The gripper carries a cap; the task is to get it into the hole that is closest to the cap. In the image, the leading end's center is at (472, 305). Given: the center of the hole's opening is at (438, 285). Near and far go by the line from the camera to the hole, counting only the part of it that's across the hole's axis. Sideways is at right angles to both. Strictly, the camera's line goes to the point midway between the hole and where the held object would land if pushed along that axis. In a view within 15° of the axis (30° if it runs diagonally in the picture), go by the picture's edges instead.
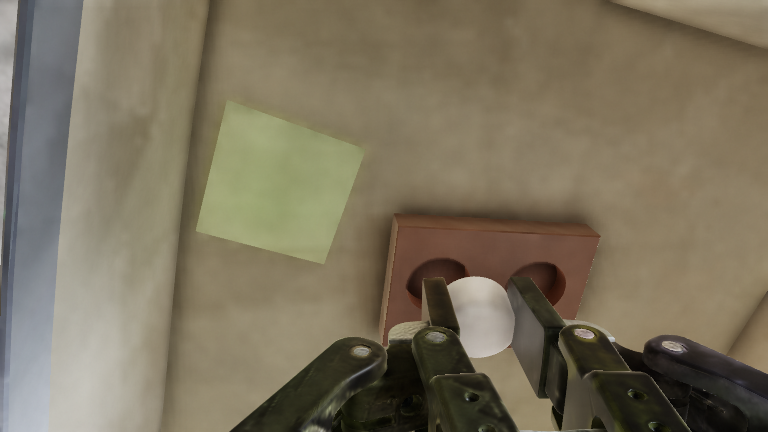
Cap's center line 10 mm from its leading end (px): (477, 323)
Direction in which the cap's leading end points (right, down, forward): [0.01, -0.45, 0.89]

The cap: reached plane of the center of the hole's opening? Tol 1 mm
No
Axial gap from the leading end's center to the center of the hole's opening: 28.0 mm
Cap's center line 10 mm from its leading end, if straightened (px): (481, 322)
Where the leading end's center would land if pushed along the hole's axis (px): (452, 265)

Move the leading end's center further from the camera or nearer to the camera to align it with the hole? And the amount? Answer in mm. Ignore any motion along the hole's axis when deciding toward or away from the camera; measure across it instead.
Further, 5.8 mm

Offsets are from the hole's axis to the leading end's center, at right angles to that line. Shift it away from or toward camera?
Away

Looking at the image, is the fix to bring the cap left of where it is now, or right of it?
The fix is to bring it left.
